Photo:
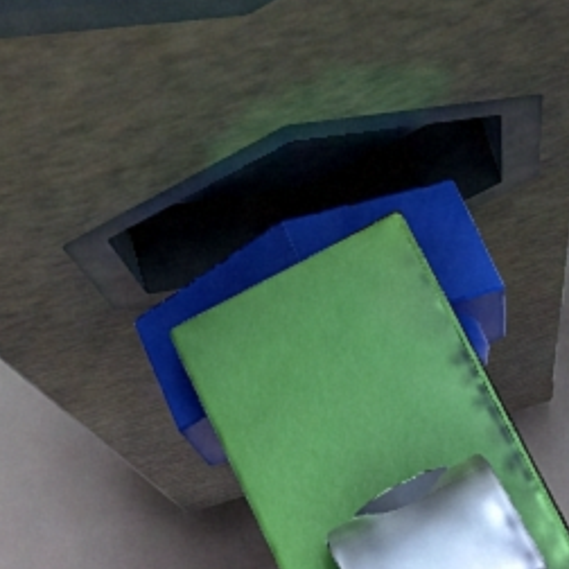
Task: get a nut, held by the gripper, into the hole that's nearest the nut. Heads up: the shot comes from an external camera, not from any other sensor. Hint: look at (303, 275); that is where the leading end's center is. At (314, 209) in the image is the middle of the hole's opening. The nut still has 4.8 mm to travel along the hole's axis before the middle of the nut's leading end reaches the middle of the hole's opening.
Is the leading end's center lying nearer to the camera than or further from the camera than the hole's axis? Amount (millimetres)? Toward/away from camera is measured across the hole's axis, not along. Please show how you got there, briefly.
Leading end at (303, 275), hole at (314, 209)
Gap along the axis ≈ 4.8 mm
Pushed straight in, it lands at (289, 232)
Its miss has a component of 14.9 px further from the camera
Scale that way ≈ 2.82 px/mm
Offset = 14.9 / 2.82 = 5.3 mm
Answer: Further, 5.3 mm
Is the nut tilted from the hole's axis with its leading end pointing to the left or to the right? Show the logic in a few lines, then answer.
Leading end at (303, 275)
10 mm back along its center line: (342, 362)
If it were straight, that would be at (331, 367)
The difference has a component of 11.7 px to the right
At about 9.98 px/mm, that's 11.7 / 9.98 = 1.2 mm
Its tail end leans asin(1.2 / 10) = 7° that way, so its leading end points to the left
Answer: Left
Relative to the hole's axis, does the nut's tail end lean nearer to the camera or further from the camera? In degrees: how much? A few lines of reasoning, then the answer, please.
Leading end at (303, 275)
10 mm back along its center line: (342, 362)
If it were straight, that would be at (331, 367)
The difference has a component of 0.5 px nearer to the camera
At about 2.14 px/mm, that's 0.5 / 2.14 = 0.2 mm
Its tail end leans asin(0.2 / 10) = 1° that way, so its leading end points further from the camera
Answer: Nearer, 1 degree
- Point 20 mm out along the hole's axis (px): (373, 397)
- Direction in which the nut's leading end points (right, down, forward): [-0.39, -0.87, 0.31]
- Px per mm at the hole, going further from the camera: 2.9
